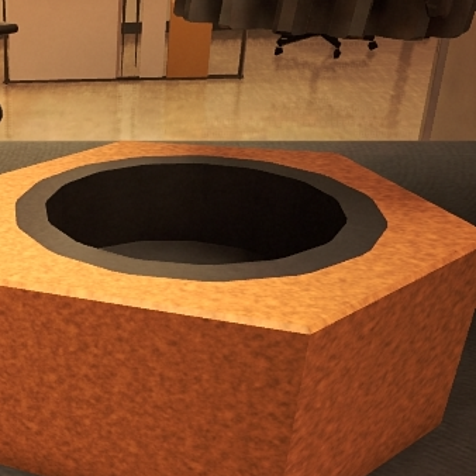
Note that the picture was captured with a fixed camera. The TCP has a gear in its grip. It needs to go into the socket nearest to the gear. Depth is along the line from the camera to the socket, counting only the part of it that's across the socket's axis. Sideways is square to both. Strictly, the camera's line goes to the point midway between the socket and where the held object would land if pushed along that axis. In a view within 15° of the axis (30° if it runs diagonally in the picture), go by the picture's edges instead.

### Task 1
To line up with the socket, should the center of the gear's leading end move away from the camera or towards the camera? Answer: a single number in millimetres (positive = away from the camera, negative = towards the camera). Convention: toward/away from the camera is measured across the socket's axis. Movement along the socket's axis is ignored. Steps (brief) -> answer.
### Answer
Bottom at (310, 22), socket at (187, 205)
Gap along the axis ≈ 24.0 mm
Pushed straight in, it lands at (288, 167)
Its miss has a component of 42.7 px away from the camera
Scale that way ≈ 1.96 px/mm
Offset = 42.7 / 1.96 = 21.8 mm
Answer: -21.8

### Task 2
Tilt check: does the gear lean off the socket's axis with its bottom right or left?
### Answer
left

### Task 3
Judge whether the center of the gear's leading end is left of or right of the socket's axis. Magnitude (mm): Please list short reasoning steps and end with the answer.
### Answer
Bottom at (310, 22), socket at (187, 205)
Gap along the axis ≈ 24.0 mm
Pushed straight in, it lands at (288, 167)
Its miss has a component of 96.2 px right
Scale that way ≈ 6.47 px/mm
Offset = 96.2 / 6.47 = 14.9 mm
Answer: right, 14.9 mm

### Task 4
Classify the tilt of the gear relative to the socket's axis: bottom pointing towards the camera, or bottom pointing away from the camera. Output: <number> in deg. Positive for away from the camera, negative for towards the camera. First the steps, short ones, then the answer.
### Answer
If it were straight, the gear would be seen about 82° from end-on
It's seen about 85° from end-on
Its tail end leans 85 - 82 = 3° away from the camera, so its bottom points towards the camera
Answer: -3

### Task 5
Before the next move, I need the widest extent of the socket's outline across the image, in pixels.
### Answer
301 px

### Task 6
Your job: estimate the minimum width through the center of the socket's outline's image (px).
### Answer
101 px

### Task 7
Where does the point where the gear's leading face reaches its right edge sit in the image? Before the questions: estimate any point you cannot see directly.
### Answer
(465, 31)

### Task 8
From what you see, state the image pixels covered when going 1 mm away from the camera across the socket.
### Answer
2.3

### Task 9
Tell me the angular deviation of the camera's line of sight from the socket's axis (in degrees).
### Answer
70°

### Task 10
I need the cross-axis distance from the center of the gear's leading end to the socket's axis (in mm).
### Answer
26.4 mm
